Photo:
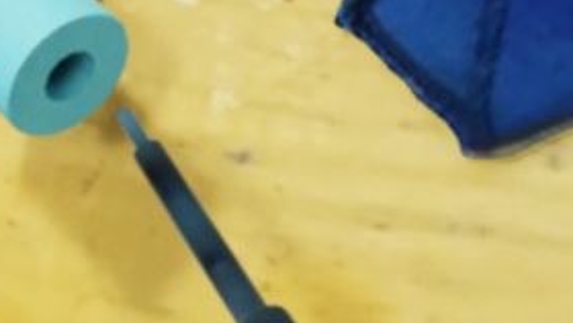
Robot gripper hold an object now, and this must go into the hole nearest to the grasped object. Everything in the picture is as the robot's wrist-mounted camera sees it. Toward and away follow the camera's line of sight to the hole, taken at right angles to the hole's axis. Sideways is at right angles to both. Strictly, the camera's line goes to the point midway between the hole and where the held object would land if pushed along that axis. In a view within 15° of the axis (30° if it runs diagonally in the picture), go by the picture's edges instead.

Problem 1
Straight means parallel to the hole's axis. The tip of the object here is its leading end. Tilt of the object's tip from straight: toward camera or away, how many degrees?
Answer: Away, 11°
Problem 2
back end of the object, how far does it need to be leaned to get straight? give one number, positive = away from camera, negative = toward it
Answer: +11°
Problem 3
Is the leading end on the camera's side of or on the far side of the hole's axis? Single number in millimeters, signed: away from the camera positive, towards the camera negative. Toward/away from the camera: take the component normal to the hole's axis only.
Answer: -1.3
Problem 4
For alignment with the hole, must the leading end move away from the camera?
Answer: Yes
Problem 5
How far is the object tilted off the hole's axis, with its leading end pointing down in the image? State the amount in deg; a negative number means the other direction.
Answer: -10
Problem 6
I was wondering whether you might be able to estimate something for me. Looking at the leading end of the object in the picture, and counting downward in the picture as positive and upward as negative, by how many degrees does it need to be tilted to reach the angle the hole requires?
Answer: +10°
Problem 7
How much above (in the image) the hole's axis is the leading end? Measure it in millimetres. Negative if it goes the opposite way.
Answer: 1.5
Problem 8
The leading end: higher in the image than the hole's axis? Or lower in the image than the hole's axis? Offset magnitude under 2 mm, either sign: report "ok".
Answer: ok
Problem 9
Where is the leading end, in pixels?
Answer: (124, 114)
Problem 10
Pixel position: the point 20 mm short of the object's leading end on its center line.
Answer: (179, 198)
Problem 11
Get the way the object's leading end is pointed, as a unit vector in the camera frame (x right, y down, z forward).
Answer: [-0.47, -0.61, 0.64]
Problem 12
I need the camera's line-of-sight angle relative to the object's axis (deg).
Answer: 46
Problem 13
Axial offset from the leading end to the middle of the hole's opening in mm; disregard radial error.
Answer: 13.1 mm
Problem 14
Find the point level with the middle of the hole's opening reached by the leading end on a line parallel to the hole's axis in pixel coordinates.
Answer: (72, 66)
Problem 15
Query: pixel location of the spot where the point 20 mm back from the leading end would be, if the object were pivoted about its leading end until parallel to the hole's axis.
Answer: (207, 192)
